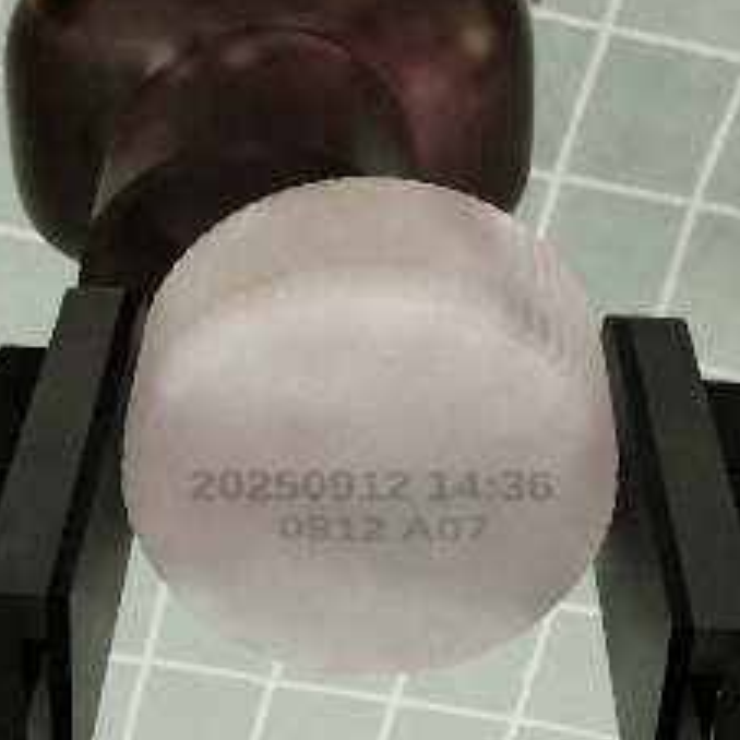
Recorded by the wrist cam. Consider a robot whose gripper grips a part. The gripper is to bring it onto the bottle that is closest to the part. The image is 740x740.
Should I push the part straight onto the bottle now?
Not yet. Shift the part 11.2 mm left and 2.6 mm away from the camera. Then guide it straight on.
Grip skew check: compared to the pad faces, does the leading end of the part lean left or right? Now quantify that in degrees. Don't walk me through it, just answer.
0°
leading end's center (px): [371, 373]
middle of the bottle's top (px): [254, 294]
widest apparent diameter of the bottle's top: 352 px
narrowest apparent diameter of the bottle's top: 293 px
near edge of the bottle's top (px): [257, 140]
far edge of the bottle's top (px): [251, 436]
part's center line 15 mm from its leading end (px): [369, 492]
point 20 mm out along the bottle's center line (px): [241, 433]
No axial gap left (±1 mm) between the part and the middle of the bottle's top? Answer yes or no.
no
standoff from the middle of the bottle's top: 14.7 mm
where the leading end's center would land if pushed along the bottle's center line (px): [369, 275]
